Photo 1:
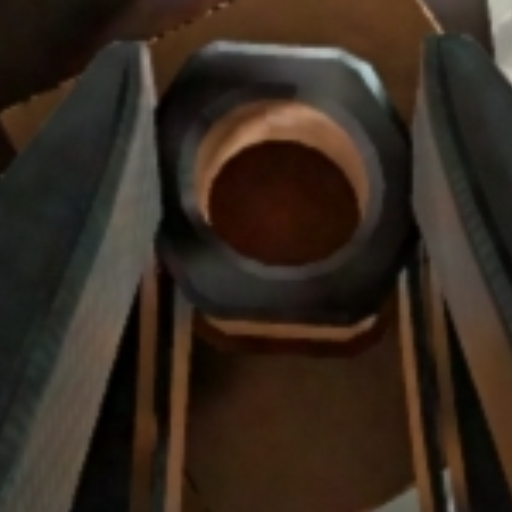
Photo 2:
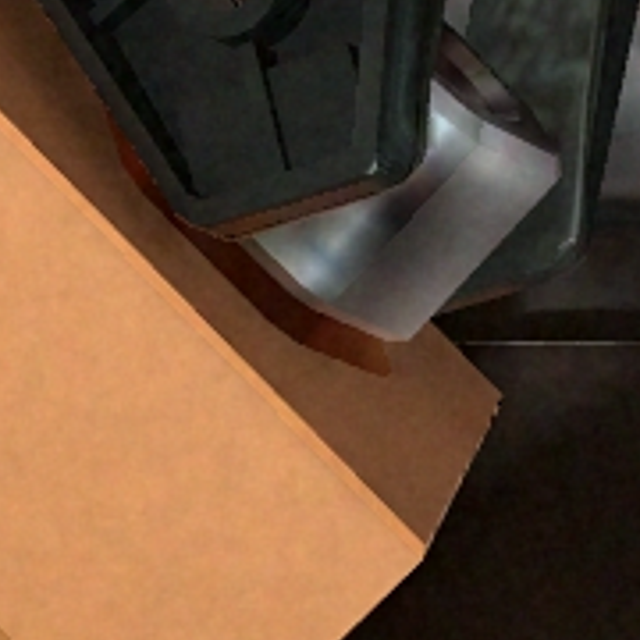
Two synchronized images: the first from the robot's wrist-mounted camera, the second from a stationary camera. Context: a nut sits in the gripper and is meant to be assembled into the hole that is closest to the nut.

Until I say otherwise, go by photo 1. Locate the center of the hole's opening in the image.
(285, 222)
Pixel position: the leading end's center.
(283, 214)
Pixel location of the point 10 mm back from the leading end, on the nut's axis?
(282, 193)
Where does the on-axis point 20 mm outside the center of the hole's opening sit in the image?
(282, 163)
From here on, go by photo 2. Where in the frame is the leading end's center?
(261, 220)
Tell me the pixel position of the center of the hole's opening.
(244, 227)
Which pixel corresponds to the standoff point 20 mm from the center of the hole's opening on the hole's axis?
(465, 5)
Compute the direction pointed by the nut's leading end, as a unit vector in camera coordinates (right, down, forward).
[-0.65, 0.74, 0.17]
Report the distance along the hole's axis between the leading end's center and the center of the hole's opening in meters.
0.0012 m
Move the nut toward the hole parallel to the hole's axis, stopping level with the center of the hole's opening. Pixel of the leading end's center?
(248, 232)
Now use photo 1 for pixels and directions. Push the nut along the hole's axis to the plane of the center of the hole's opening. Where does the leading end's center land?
(284, 217)
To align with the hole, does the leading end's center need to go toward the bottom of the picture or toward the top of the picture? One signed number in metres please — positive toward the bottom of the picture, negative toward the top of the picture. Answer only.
0.0004
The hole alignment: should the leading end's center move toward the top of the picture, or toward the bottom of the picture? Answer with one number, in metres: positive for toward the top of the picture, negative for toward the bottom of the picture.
-0.0004
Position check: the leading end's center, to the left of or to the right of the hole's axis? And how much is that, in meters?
0.0001 m left
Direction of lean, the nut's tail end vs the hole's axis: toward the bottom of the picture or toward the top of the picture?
Down
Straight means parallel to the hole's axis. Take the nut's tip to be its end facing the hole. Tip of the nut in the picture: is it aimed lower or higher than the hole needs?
higher
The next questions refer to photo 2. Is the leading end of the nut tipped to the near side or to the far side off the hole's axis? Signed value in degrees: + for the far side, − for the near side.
-1
